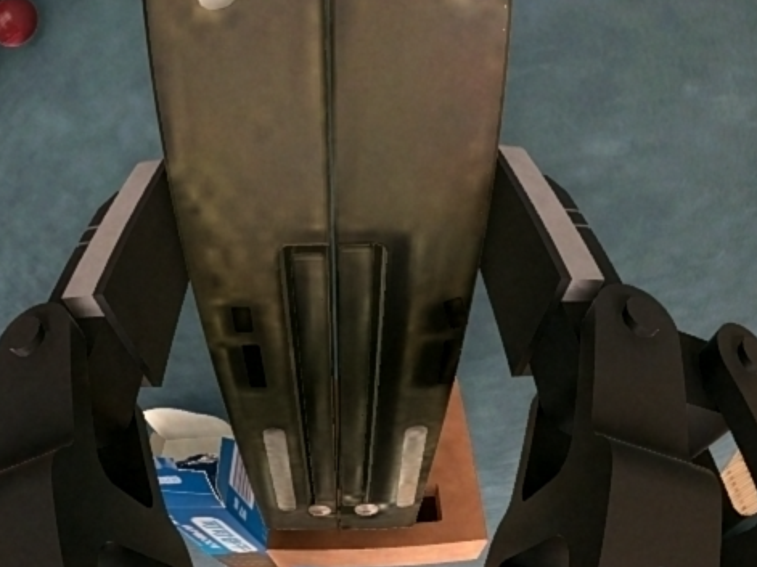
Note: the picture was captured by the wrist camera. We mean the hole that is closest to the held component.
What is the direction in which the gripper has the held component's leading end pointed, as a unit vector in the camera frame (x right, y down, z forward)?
[0.02, 0.75, 0.66]
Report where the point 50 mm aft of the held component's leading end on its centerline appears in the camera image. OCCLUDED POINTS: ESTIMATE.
x=337, y=433
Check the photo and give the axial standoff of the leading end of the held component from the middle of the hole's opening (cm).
0.35 cm
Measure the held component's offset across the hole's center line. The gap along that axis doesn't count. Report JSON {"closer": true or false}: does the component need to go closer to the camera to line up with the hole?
{"closer": false}
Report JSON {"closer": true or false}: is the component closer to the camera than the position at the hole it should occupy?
{"closer": true}
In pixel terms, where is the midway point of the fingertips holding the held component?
x=330, y=192
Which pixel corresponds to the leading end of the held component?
x=339, y=512
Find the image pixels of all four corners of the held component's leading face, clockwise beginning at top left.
x=268, y=494, x=410, y=492, x=414, y=528, x=264, y=529
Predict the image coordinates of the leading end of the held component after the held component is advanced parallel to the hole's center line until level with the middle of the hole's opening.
x=340, y=515
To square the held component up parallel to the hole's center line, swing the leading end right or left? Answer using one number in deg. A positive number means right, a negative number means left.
5.1
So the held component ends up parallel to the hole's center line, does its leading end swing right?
Yes
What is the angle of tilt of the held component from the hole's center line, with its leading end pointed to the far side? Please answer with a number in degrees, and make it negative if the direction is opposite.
-3.0
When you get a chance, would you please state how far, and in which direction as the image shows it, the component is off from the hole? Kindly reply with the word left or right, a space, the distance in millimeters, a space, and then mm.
left 11.2 mm
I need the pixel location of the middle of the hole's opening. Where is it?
x=368, y=506
